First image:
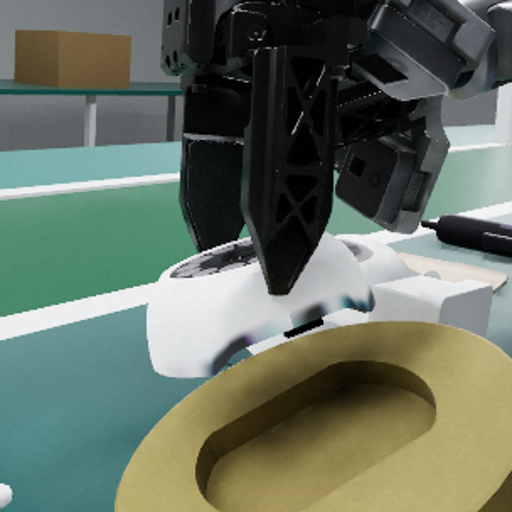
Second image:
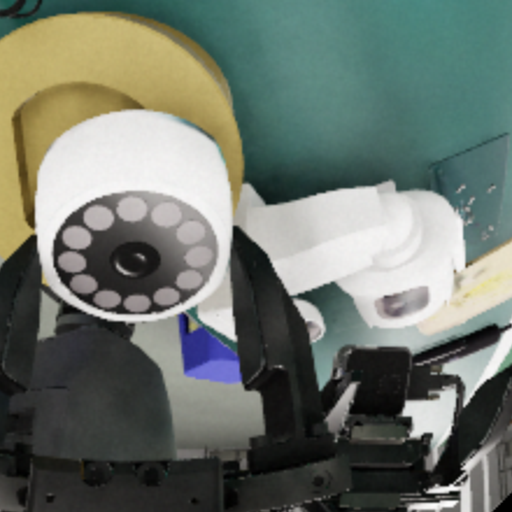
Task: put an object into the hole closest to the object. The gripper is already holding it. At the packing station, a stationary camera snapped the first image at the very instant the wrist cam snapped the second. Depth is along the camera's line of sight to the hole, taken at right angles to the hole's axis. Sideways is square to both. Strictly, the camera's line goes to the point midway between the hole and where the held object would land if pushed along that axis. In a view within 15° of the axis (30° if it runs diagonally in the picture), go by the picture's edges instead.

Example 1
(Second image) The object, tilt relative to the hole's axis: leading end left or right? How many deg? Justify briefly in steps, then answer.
Leading end at (135, 211)
20 mm back along its center line: (135, 244)
If it were straight, that would be at (126, 238)
The difference has a component of 11.0 px right
At about 2.95 px/mm, that's 11.0 / 2.95 = 3.7 mm
Its rear end leans asin(3.7 / 20) = 11° that way, so its leading end points left
Answer: left, 11°
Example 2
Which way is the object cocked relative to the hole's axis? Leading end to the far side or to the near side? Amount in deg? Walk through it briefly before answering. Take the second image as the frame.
Leading end at (135, 211)
20 mm back along its center line: (135, 244)
If it were straight, that would be at (126, 238)
The difference has a component of 1.9 px to the far side
At about 2.53 px/mm, that's 1.9 / 2.53 = 0.8 mm
Its rear end leans asin(0.8 / 20) = 2° that way, so its leading end points to the near side
Answer: near side, 2°
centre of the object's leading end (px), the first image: (263, 331)
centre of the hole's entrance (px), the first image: (312, 431)
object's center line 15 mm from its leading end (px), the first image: (252, 291)
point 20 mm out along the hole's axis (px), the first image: (293, 380)
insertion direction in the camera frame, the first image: [0.34, 0.91, 0.22]
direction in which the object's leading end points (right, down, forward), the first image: [0.28, 0.96, 0.05]
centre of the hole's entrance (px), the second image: (82, 173)
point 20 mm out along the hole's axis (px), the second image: (69, 191)
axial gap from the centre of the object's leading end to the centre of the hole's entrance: 27.1 mm
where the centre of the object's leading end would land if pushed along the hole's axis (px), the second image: (144, 184)
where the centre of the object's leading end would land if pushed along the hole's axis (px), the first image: (288, 395)
